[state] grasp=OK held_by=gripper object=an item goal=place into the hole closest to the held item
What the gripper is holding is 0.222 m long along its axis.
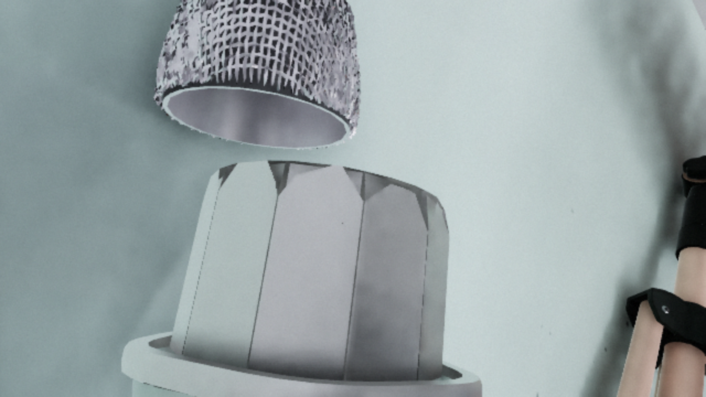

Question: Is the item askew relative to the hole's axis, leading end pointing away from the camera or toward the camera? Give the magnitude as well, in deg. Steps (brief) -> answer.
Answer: Leading end at (329, 201)
20 mm back along its center line: (314, 317)
If it were straight, that would be at (319, 316)
The difference has a component of 2.9 px toward the camera
At about 1.15 px/mm, that's 2.9 / 1.15 = 2.5 mm
Its back end leans asin(2.5 / 20) = 7° that way, so its leading end points away from the camera
Final answer: Away, 7°

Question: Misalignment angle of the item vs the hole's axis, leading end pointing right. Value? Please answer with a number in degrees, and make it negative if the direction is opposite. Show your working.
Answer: Leading end at (329, 201)
20 mm back along its center line: (314, 317)
If it were straight, that would be at (319, 316)
The difference has a component of 6.1 px left
At about 5.9 px/mm, that's 6.1 / 5.9 = 1.0 mm
Its back end leans asin(1.0 / 20) = 3° that way, so its leading end points right
Final answer: 3

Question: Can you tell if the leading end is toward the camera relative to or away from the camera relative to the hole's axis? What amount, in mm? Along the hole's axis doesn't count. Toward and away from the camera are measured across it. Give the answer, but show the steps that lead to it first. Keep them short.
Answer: Leading end at (329, 201), hole at (261, 123)
Gap along the axis ≈ 20.6 mm
Pushed straight in, it lands at (339, 92)
Its miss has a component of 41.1 px toward the camera
Scale that way ≈ 1.58 px/mm
Offset = 41.1 / 1.58 = 26.0 mm
Final answer: Toward, 26.0 mm
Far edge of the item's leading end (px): (317, 222)
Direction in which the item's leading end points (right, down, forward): [0.11, -0.96, 0.27]
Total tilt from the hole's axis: 8°
